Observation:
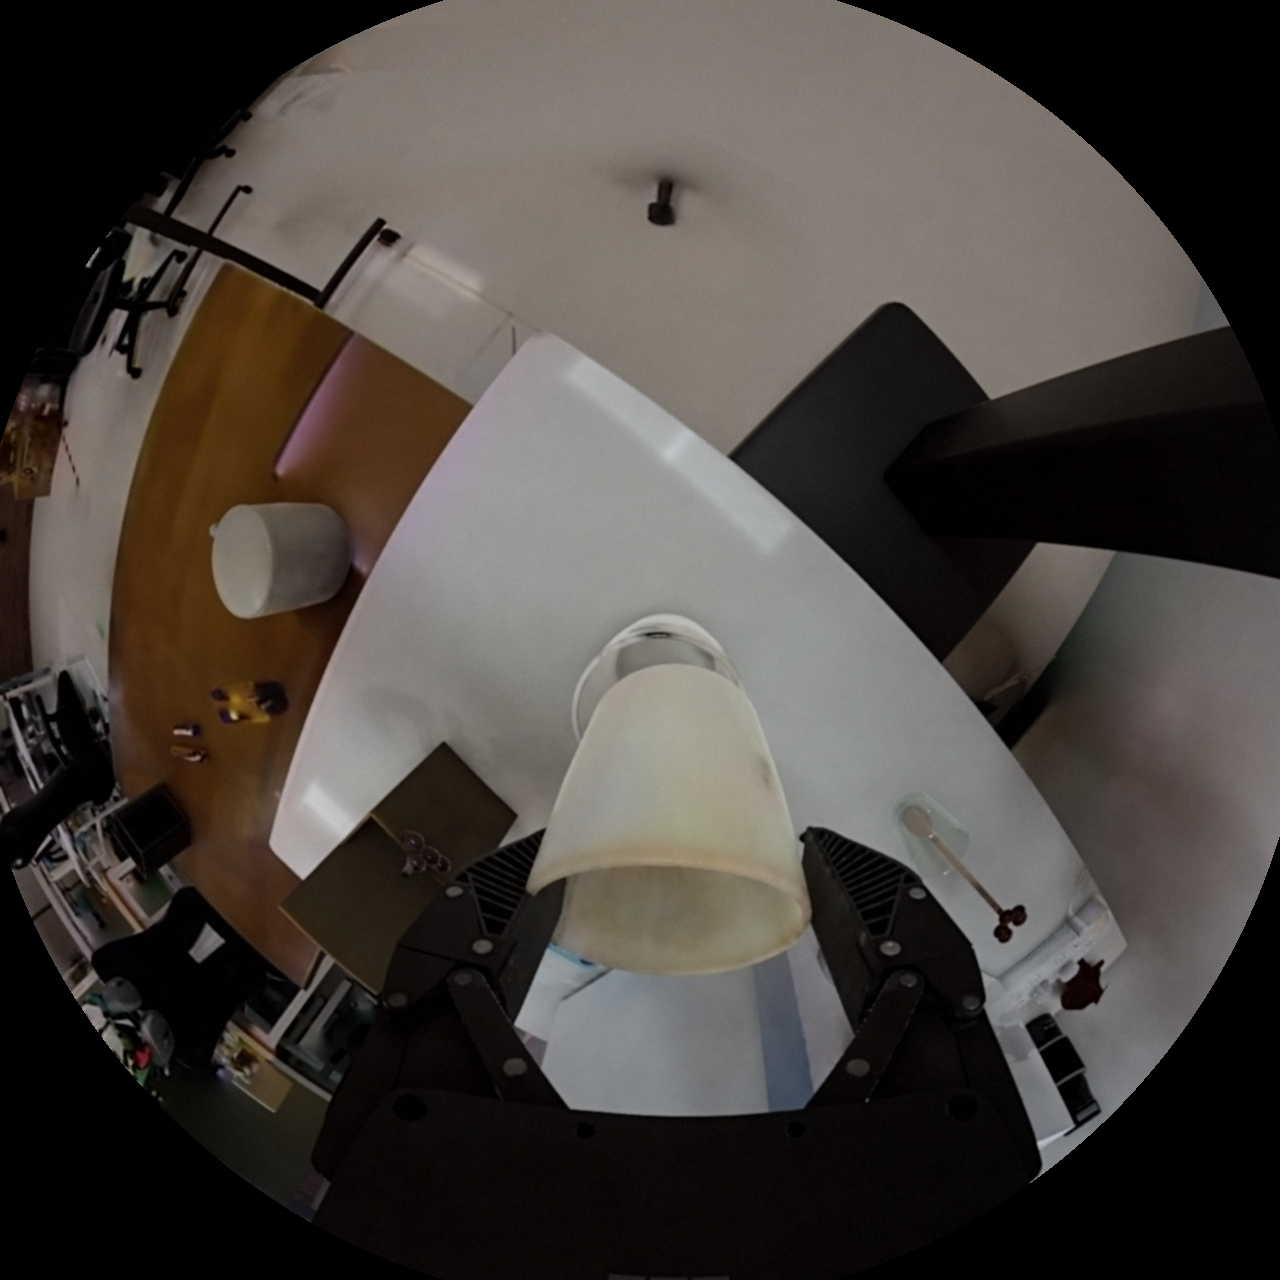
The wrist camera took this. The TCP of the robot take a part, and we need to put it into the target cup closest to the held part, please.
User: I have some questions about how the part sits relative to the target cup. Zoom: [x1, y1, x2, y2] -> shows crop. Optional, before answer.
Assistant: [430, 520, 920, 1010]
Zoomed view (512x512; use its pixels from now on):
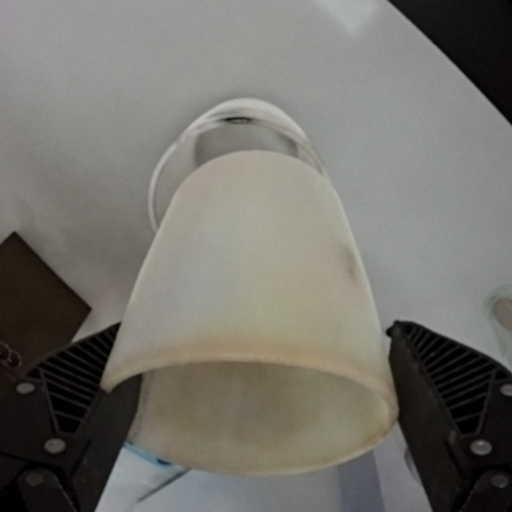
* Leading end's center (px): (256, 216)
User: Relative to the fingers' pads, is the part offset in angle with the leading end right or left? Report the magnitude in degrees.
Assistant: Right, 1 deg
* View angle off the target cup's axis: 23 deg
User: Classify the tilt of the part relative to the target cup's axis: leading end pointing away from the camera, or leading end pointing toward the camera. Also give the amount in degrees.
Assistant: Toward, 17 deg
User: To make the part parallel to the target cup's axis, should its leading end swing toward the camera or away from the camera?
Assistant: Away
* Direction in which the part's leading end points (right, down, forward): [0.09, -0.50, 0.86]
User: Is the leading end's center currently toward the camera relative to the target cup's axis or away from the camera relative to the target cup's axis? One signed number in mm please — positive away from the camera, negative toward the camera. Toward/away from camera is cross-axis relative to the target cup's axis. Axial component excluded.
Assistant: -4.1
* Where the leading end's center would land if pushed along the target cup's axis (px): (256, 202)
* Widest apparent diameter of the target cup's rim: 175 px
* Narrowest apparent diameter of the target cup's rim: 161 px
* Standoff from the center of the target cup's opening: 14.9 mm
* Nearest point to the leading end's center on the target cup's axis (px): (239, 225)
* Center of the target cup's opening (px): (240, 210)
